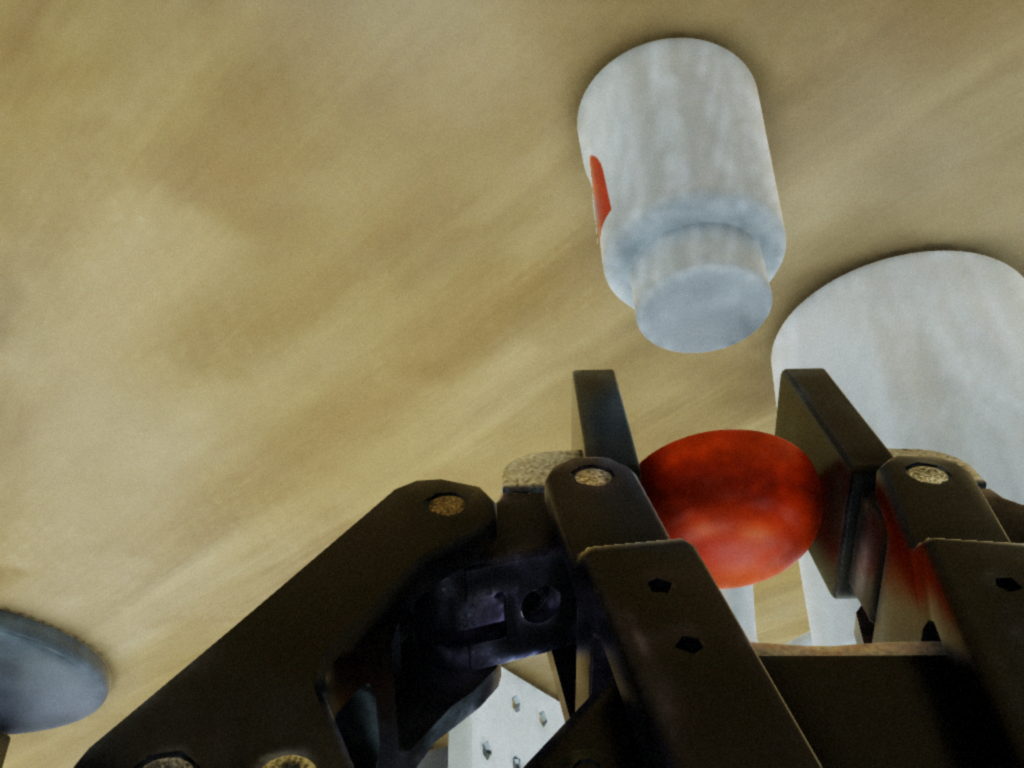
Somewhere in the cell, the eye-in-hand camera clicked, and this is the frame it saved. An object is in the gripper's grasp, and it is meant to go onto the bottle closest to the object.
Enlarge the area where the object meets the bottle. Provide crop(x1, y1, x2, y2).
crop(490, 90, 1010, 610)
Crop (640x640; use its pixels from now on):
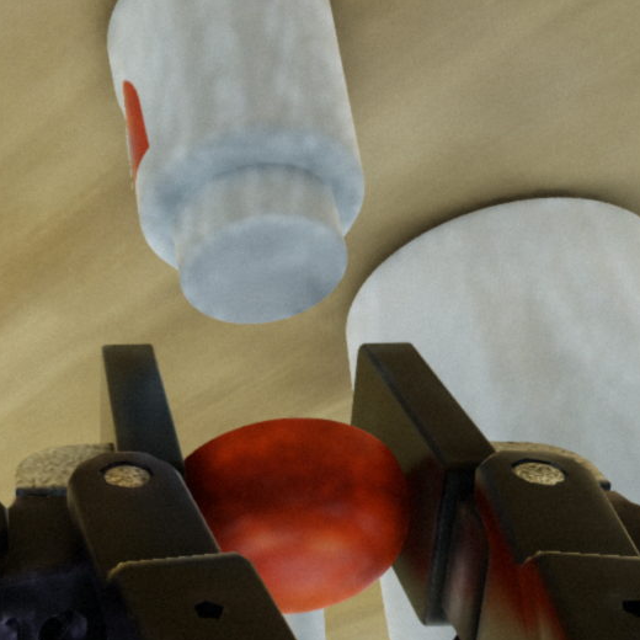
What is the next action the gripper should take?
Tilt the object's rear end 9° farther from the camera, pivoting on its leading end. Shift the object 2.9 mm right and 9.7 mm closer to the camera. Then push it straight on.
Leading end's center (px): (280, 495)
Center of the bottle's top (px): (263, 275)
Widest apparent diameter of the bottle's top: 172 px
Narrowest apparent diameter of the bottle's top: 106 px
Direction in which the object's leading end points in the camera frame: [-0.01, -0.71, 0.71]
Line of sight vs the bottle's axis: 51°
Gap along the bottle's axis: 27.4 mm
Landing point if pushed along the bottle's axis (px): (250, 322)
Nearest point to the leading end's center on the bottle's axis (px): (297, 452)
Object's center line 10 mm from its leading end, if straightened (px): (293, 567)
